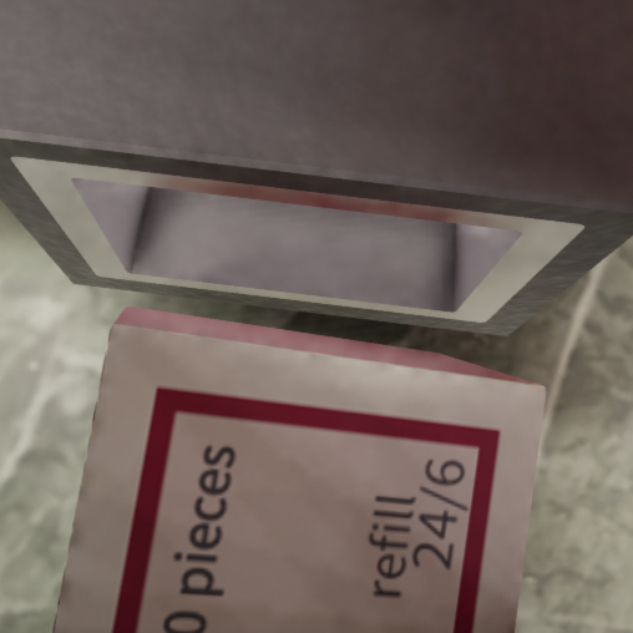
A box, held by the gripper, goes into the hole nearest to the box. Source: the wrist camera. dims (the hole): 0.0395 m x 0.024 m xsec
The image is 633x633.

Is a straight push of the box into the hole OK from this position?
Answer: Not yet. Swing the box's rear end 3 degrees to the right and 19 degrees toward the viewer, pivoting on its leading end. Twist it 13 degrees anticlockwise, as seen from its rear end. Move the box 3.2 mm to the left and 1.7 mm toward the viewer. Then slide it straight in.
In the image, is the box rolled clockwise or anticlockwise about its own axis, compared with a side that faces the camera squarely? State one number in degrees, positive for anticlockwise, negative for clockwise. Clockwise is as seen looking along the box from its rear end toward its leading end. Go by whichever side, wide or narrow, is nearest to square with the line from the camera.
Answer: -15
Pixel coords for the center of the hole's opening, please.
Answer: (293, 255)
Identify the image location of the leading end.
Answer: (314, 341)
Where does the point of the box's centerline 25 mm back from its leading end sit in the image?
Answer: (272, 598)
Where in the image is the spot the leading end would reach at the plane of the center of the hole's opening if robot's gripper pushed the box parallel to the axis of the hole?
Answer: (322, 265)
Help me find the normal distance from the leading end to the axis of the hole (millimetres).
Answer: 3.6 mm
